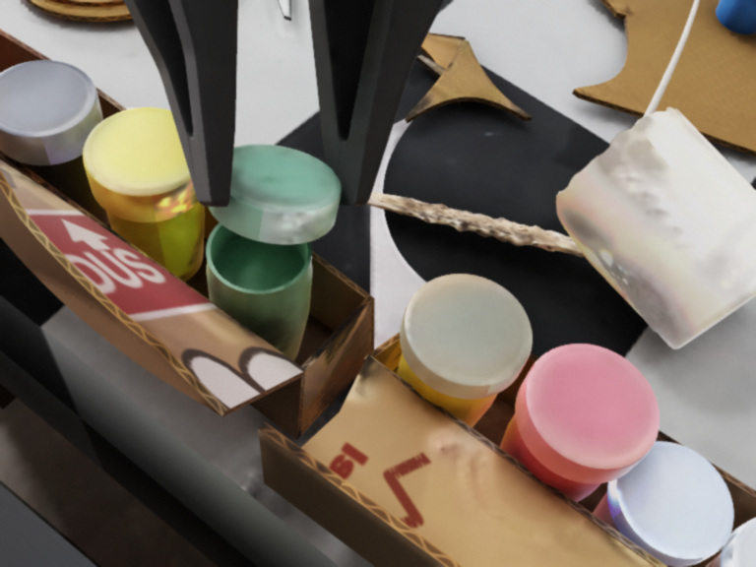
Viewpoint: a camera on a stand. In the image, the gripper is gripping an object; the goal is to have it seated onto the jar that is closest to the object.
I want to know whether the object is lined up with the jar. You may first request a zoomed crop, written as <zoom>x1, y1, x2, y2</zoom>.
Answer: <zoom>100, 120, 350, 370</zoom>
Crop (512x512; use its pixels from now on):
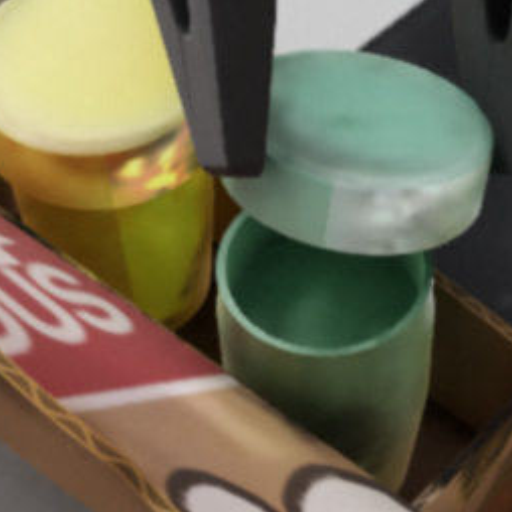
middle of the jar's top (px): (325, 265)
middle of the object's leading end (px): (351, 179)
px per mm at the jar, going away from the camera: 7.0
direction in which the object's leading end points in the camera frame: [-0.22, 0.78, 0.58]
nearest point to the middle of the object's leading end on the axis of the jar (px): (324, 227)
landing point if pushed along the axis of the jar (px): (351, 218)
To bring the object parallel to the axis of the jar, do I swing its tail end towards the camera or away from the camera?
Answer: towards
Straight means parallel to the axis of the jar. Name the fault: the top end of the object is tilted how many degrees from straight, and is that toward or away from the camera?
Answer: 19 degrees away from the camera
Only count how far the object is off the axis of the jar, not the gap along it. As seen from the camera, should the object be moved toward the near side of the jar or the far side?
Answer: near
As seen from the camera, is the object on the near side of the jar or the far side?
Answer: far
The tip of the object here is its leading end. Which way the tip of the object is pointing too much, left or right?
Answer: It points too much to the left.
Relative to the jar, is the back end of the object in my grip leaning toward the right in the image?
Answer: Yes
